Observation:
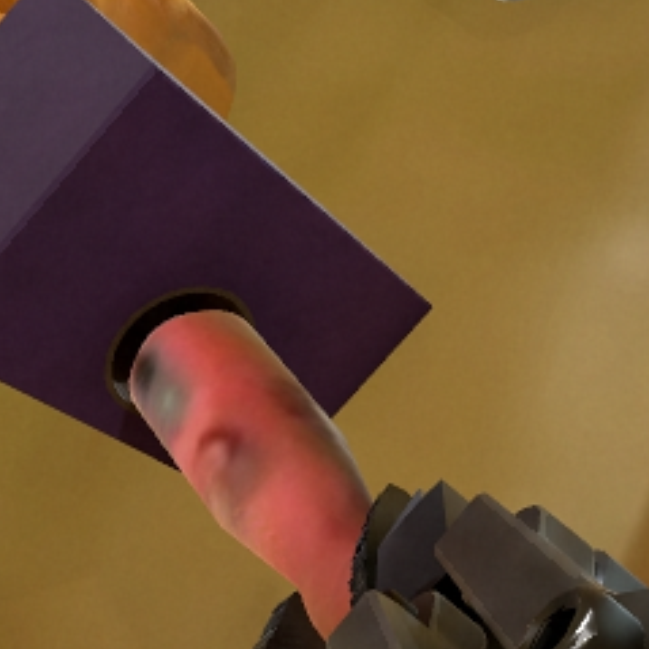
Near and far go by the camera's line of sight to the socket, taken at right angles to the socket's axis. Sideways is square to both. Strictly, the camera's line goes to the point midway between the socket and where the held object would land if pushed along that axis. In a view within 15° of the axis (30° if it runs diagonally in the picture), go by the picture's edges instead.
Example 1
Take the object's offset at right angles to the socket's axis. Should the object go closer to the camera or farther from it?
Farther
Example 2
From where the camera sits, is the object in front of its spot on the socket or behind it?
in front
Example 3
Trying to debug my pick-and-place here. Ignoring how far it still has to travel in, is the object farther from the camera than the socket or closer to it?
Closer
